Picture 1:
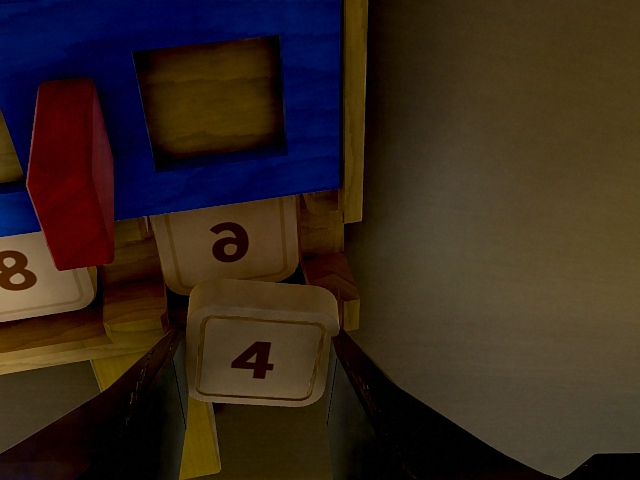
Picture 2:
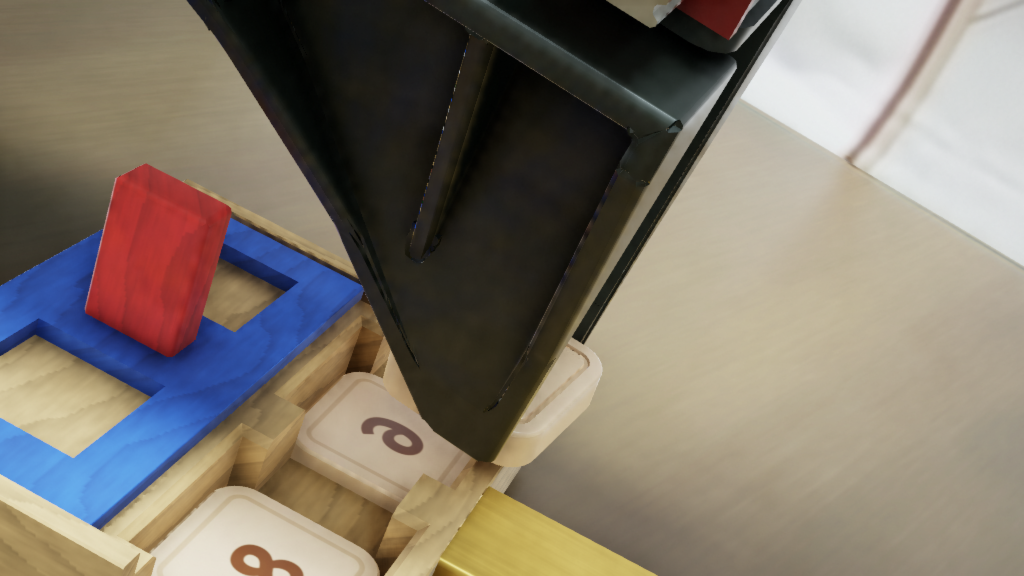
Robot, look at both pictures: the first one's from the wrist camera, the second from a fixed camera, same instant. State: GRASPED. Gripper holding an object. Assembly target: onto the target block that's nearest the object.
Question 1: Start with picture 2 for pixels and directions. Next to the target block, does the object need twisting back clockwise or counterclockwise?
counterclockwise
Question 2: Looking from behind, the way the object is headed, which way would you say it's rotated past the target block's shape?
Clockwise.
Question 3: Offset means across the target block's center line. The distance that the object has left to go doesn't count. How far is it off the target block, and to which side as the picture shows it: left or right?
11.8 mm to the right
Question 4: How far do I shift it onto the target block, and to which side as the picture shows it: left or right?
11.8 mm to the left
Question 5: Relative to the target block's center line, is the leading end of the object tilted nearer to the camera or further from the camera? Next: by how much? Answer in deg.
8° further
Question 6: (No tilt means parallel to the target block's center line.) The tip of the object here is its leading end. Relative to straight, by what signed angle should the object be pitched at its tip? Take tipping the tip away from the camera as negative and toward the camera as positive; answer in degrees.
+8°
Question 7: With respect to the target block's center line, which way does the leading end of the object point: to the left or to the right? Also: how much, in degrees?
4° right
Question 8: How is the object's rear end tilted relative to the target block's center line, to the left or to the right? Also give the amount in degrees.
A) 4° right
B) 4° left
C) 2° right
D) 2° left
B
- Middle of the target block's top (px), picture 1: (228, 242)
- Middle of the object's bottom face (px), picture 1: (259, 331)
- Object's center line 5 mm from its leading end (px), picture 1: (259, 350)
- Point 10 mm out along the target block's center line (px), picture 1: (235, 276)
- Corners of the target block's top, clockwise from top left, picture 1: (145, 197), (295, 176), (300, 280), (168, 301)
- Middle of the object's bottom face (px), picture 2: (488, 389)
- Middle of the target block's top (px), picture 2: (392, 435)
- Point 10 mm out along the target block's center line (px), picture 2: (410, 388)
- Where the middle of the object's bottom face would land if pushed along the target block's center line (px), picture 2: (459, 458)
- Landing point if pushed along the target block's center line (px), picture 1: (249, 279)
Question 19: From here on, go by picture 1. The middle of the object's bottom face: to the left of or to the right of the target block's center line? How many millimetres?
2.7 mm right
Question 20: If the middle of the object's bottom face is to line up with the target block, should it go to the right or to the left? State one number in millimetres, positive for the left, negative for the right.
2.7
